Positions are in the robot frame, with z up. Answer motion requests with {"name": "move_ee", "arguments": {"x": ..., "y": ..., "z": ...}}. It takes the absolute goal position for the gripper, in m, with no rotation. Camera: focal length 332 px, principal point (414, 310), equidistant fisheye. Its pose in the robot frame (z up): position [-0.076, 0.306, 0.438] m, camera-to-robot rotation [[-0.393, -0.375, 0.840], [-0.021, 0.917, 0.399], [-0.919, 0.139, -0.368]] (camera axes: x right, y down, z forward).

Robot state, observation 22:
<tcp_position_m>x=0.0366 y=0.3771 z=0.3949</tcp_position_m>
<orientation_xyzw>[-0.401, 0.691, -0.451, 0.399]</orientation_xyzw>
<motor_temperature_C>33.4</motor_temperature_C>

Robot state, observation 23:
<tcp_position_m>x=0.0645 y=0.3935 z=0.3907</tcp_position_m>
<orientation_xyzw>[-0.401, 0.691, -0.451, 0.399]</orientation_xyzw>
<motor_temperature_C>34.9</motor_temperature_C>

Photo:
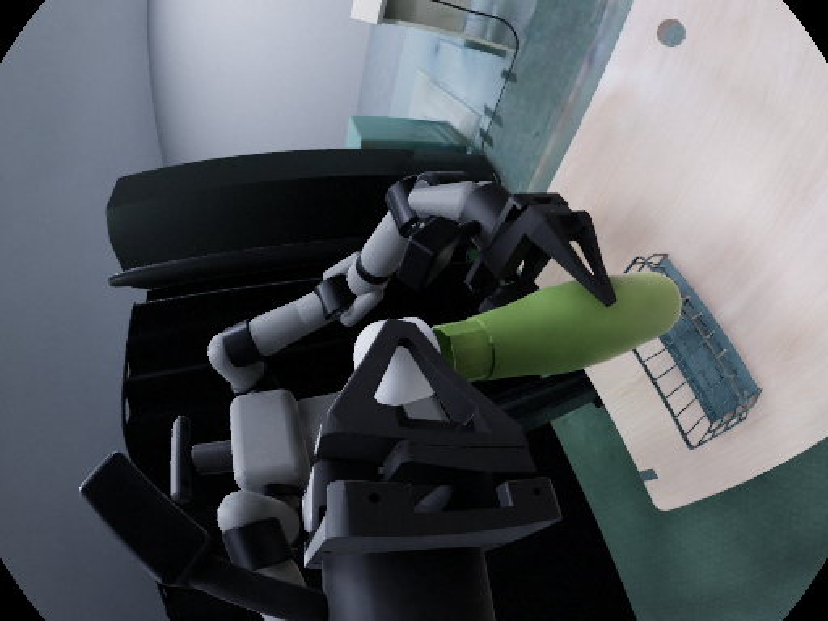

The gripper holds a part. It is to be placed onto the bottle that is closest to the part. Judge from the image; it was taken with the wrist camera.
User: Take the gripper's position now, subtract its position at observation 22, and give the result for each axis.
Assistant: x=0.0279 y=0.0164 z=-0.0042
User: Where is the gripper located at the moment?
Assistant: x=0.0645 y=0.3935 z=0.3907
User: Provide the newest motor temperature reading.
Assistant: 34.9 C
